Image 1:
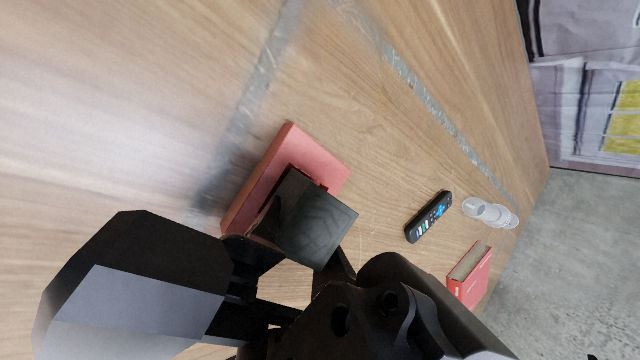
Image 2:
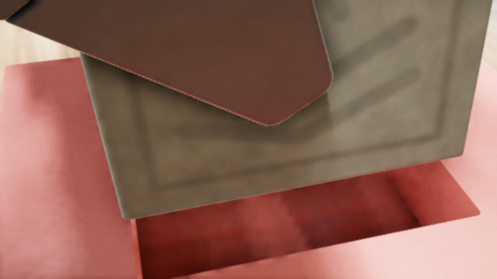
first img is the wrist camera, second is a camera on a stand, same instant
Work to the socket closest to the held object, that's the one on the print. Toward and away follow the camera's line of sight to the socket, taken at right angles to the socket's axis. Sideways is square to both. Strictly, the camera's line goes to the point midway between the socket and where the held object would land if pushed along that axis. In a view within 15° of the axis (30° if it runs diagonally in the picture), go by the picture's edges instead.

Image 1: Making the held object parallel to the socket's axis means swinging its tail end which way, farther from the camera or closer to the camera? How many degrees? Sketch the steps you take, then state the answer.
Leading end at (296, 205)
50 mm back along its center line: (315, 229)
If it were straight, that would be at (323, 229)
The difference has a component of 5.9 px closer to the camera
At about 0.99 px/mm, that's 5.9 / 0.99 = 6.0 mm
Its tail end leans asin(6.0 / 50) = 7° that way, so its leading end points farther from the camera
Final answer: 7° farther
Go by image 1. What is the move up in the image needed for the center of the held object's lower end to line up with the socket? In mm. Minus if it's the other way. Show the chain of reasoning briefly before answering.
Leading end at (296, 205), socket at (295, 201)
Gap along the axis ≈ 7.7 mm
Pushed straight in, it lands at (293, 202)
Its miss has a component of 2.3 px down in the image
Scale that way ≈ 1.0 px/mm
Offset = 2.3 / 1.0 = 2.3 mm
Final answer: 2.3
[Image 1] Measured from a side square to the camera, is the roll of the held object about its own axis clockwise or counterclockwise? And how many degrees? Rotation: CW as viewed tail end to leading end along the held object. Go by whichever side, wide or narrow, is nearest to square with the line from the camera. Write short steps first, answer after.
Across its leading end, its midline runs from (280, 229) to (312, 182)
Square to the camera, that would run from (273, 224) to (318, 187)
So it's rolled about 18° counterclockwise
Final answer: 18° counterclockwise
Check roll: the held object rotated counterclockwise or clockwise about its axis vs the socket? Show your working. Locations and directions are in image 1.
Across its leading end, its midline runs from (280, 229) to (312, 182)
Matched to the socket, that would run from (280, 229) to (311, 181)
So it's rolled about 2° clockwise
Final answer: Clockwise
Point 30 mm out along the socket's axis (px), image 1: (308, 213)
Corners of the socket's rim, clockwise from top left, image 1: (289, 161), (329, 188), (300, 235), (254, 217)
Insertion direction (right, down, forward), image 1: [-0.51, -0.25, 0.82]
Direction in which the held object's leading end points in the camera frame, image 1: [-0.39, -0.23, 0.89]
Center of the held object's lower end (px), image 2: (263, 109)
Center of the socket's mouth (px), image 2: (273, 140)
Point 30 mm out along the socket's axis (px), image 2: (280, 6)
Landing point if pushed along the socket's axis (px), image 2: (262, 139)
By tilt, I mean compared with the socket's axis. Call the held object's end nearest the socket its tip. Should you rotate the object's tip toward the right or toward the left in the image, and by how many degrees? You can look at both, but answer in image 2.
Toward the left, 5°
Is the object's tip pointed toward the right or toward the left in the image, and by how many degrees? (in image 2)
Toward the right, 5°
